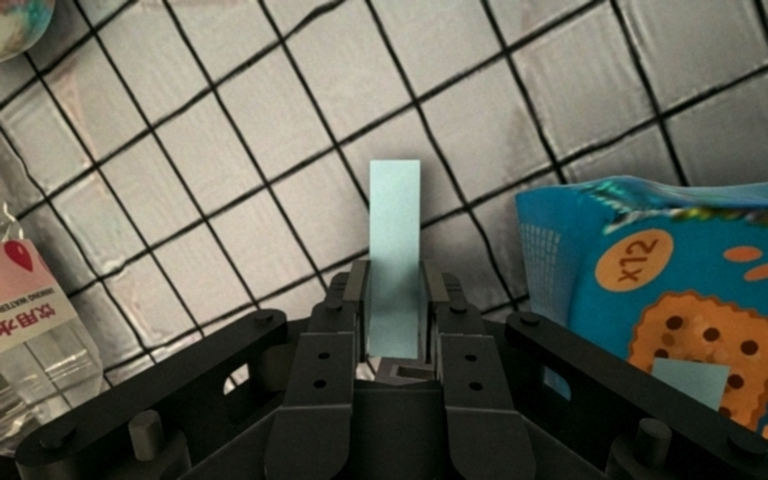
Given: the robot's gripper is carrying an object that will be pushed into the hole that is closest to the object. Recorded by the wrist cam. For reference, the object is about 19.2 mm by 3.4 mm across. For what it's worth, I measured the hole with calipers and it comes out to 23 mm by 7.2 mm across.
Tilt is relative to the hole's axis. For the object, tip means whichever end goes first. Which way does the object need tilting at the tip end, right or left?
Left

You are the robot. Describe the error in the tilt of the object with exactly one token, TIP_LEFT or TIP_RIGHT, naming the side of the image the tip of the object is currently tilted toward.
TIP_RIGHT

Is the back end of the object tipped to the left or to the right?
left

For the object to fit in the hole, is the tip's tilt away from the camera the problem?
No

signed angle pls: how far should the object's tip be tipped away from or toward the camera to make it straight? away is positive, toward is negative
+12°

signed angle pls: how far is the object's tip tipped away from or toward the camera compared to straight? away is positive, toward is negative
-12°

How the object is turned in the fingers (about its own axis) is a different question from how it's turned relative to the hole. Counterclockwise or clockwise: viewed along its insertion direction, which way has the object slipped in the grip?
It has slipped clockwise in the grip.

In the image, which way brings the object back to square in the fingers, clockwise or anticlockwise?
anticlockwise

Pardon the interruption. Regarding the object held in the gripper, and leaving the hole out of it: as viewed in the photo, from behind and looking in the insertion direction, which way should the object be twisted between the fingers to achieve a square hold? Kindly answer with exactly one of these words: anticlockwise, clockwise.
anticlockwise

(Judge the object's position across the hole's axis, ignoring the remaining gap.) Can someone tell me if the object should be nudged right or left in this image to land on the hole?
It should be nudged right.

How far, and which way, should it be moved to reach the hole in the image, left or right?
13 mm right

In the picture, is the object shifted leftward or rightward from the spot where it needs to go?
It's shifted leftward.
